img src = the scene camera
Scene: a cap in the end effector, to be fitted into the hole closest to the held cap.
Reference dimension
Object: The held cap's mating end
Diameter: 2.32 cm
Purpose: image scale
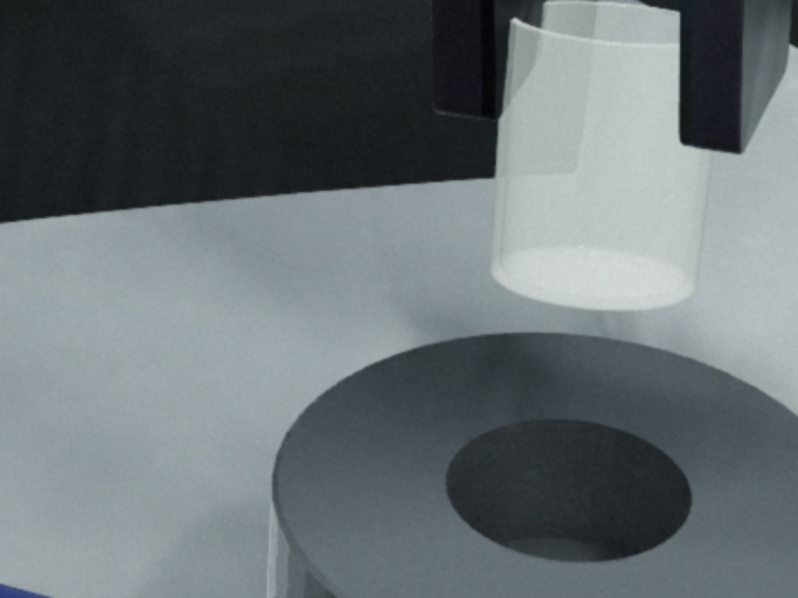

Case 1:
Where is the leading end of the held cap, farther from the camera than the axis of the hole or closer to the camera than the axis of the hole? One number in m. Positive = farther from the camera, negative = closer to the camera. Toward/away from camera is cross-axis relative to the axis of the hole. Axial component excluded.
+0.0001

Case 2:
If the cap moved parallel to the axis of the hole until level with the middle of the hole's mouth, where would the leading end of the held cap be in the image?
(571,487)

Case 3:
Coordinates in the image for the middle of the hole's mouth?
(569,488)

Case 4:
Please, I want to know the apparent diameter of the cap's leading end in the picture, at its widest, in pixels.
208 px

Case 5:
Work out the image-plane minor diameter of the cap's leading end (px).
55 px

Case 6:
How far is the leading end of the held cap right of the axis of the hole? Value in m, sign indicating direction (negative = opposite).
+0.0002

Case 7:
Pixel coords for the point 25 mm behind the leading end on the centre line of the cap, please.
(613,58)

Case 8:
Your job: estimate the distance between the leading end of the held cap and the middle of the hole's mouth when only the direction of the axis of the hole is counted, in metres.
0.0272 m

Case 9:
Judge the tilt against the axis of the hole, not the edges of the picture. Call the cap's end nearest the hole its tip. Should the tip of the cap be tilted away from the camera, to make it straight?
Yes

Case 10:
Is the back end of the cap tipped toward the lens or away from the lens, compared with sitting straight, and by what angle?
Away from the lens, 15.9°

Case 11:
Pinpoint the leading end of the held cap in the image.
(592,283)

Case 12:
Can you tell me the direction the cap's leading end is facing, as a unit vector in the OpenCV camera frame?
[-0.09, 0.95, 0.29]

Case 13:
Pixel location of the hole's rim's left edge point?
(445,475)

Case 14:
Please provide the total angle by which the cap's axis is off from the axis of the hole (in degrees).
15.9°
